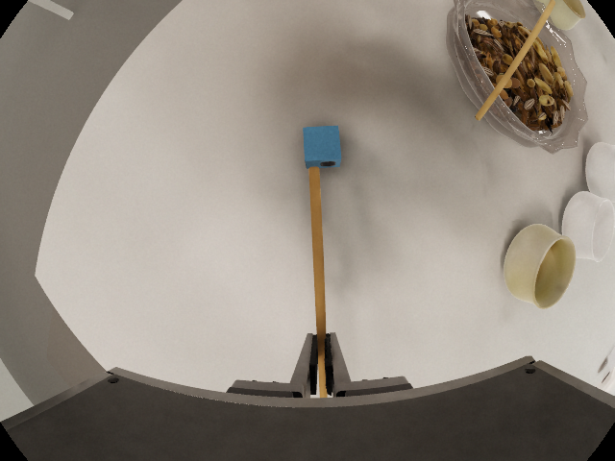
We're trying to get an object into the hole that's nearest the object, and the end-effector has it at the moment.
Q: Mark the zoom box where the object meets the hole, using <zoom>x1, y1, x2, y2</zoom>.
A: <zoom>260, 140, 360, 240</zoom>
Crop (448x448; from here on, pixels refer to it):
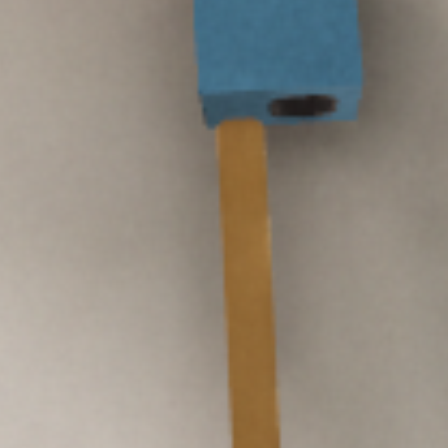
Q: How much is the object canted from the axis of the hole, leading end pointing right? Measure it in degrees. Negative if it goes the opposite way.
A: 0
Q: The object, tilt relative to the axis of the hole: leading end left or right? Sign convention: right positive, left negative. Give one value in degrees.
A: 0
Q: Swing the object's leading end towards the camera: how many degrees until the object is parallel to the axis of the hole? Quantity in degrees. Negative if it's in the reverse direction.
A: -3
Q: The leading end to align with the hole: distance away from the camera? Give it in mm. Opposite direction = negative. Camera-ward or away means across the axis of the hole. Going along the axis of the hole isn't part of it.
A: +4
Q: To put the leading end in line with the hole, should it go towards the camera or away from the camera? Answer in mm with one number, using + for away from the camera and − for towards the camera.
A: +4
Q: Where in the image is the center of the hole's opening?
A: [303, 106]
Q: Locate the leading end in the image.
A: [240, 123]
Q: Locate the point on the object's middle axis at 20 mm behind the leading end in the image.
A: [247, 258]
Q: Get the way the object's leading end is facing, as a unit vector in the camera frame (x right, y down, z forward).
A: [-0.05, -1.00, 0.00]
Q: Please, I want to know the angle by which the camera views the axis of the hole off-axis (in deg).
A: 72
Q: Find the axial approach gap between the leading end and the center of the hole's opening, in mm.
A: 3
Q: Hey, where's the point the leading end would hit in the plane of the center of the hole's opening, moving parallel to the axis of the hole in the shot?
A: [238, 102]
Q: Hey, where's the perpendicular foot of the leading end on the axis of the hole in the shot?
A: [304, 126]
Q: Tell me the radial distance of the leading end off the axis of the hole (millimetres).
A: 10
